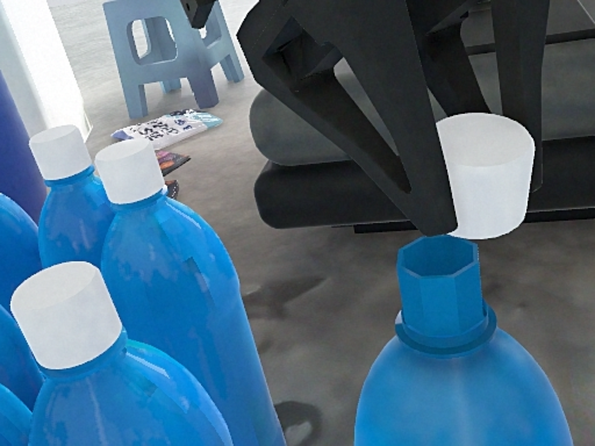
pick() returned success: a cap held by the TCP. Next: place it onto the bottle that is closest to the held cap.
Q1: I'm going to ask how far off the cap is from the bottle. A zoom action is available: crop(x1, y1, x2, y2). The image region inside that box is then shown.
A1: crop(305, 10, 595, 300)
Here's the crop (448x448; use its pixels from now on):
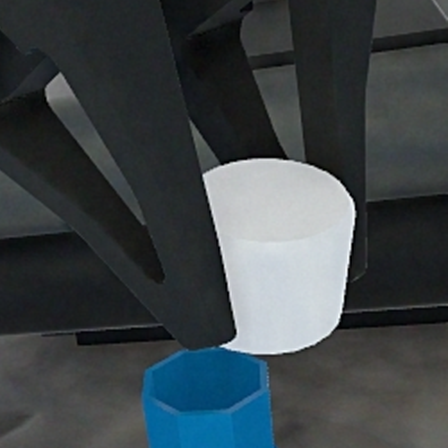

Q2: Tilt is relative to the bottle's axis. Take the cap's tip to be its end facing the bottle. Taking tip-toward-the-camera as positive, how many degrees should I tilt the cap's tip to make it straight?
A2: 10 degrees

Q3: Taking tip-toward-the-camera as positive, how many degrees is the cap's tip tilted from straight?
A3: -10 degrees

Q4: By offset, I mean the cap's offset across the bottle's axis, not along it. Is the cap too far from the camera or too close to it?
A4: Too far from the camera, by 11 mm.

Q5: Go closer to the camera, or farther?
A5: Closer.

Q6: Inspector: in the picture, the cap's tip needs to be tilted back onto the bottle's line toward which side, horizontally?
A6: Right

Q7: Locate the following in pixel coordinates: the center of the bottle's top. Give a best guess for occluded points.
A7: [204, 379]

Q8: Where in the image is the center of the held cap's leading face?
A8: [259, 303]

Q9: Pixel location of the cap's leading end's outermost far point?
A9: [254, 257]

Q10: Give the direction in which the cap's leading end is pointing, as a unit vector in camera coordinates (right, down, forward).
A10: [0.11, 0.77, 0.62]

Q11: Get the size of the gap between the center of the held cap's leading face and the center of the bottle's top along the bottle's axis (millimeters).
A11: 10

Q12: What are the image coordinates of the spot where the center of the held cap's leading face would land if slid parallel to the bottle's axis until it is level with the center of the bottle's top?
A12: [262, 344]
